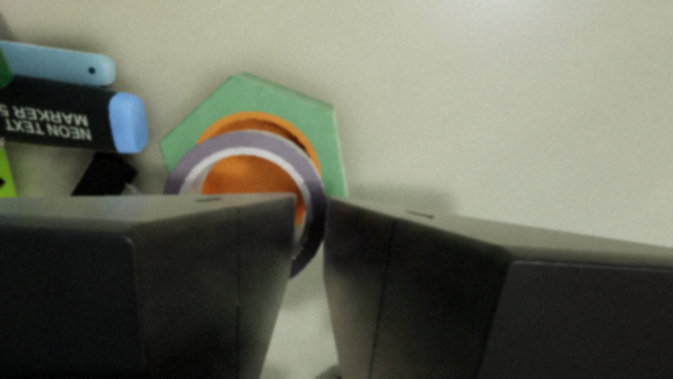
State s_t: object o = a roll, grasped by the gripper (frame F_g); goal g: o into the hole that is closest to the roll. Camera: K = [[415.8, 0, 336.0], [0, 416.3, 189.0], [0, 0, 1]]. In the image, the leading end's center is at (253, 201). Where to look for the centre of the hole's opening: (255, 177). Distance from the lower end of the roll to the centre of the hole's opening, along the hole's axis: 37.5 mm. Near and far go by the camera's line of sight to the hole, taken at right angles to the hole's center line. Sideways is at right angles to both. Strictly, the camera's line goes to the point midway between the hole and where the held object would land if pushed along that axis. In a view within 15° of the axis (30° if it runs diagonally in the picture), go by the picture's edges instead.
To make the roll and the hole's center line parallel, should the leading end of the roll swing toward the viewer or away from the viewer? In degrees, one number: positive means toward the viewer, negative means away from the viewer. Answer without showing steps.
11
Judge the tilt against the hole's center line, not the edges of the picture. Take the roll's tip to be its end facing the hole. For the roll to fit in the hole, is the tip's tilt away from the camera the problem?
Yes
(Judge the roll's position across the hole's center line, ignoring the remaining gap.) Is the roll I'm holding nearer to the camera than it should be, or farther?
It's nearer than it should be.
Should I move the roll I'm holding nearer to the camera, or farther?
I should move it farther.
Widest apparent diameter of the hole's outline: 120 px
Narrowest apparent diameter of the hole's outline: 109 px
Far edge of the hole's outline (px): (228, 222)
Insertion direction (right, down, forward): [0.02, -0.34, 0.94]
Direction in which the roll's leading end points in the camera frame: [-0.07, -0.17, 0.98]
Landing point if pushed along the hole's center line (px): (276, 161)
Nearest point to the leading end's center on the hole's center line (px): (227, 221)
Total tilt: 11 degrees
